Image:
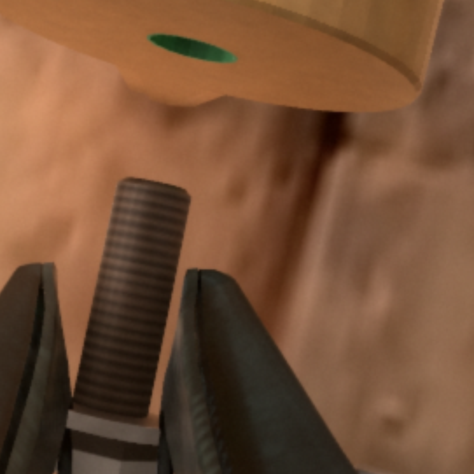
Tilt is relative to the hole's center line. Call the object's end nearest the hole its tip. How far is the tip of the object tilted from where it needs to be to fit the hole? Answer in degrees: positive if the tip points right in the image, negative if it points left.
-3°
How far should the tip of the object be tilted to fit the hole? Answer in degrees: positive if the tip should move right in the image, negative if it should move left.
+3°
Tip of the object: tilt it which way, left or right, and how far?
3° to the right
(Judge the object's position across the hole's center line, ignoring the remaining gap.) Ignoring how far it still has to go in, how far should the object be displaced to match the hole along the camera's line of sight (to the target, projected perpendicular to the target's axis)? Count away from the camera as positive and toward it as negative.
+1.9 mm
